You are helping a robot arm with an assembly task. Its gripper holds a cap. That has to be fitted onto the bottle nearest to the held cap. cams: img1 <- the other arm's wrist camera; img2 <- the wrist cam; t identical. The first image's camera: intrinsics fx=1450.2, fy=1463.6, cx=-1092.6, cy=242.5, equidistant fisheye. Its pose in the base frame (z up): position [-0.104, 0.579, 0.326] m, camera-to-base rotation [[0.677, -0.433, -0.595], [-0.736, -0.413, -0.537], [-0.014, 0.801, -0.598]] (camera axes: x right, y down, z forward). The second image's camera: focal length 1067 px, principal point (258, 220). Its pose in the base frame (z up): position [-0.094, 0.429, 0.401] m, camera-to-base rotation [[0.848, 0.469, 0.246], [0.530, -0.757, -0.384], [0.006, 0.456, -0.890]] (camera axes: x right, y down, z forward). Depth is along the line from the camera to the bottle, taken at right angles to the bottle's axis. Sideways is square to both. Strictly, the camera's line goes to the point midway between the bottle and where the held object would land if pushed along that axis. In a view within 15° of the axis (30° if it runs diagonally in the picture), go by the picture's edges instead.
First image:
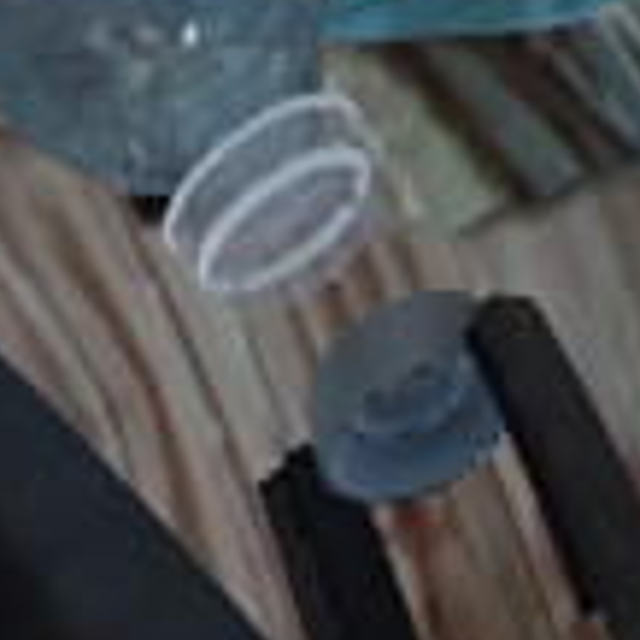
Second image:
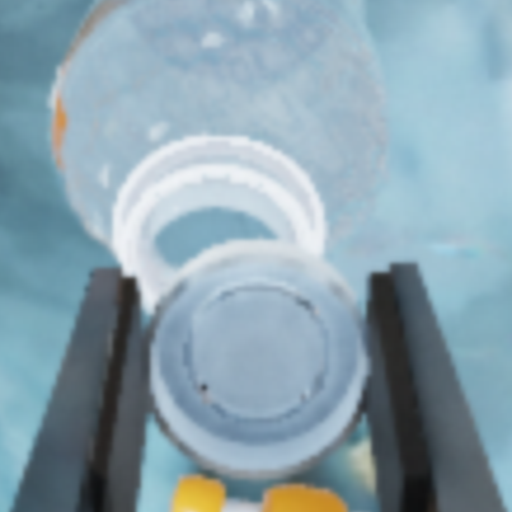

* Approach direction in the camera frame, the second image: [-0.01, -0.46, 0.89]
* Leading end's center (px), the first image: (399, 366)
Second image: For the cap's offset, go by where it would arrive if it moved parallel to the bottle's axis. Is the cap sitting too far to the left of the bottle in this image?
No
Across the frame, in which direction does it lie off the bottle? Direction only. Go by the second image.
right
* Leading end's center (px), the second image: (257, 345)
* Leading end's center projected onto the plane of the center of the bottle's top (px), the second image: (256, 270)
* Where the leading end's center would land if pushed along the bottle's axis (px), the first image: (334, 231)
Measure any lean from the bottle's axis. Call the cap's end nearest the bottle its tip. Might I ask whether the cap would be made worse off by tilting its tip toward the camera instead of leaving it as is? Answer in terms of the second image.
No
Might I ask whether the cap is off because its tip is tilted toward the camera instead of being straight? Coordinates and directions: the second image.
No
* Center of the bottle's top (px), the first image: (304, 260)
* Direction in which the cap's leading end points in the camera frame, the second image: [0.00, -0.17, 0.99]
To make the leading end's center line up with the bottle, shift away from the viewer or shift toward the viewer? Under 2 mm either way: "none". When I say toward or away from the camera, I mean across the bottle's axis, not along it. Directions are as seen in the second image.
none
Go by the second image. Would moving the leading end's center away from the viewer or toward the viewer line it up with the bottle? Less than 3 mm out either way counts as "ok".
ok
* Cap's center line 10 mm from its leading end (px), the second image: (257, 364)
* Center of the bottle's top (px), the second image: (216, 272)
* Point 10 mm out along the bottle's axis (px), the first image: (331, 315)
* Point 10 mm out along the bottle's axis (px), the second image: (215, 302)
